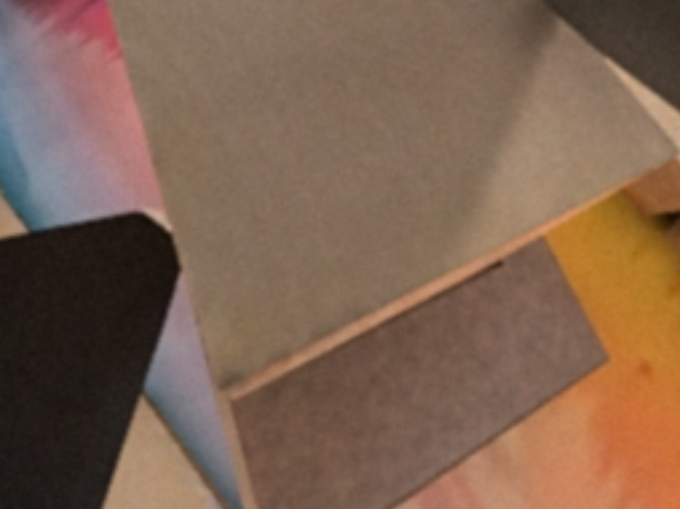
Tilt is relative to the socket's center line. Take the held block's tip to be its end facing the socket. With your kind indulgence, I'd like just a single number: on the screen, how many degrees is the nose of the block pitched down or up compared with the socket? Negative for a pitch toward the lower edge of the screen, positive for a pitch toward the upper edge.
-4°

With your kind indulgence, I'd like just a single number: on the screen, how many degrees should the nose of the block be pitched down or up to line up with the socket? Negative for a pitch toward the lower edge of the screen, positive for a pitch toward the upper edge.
+4°

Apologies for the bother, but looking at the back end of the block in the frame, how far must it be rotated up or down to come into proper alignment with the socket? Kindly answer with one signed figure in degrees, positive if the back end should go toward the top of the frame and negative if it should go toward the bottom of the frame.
-4°

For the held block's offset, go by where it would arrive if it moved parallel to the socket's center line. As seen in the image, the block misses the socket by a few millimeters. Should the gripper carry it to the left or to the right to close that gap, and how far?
To the right, 12.5 mm

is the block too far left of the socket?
yes

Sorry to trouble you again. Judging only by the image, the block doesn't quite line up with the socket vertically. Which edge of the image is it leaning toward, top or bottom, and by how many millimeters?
Bottom, 3.8 mm

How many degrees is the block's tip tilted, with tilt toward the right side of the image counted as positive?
7°

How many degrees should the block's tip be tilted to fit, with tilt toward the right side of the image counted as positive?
-7°
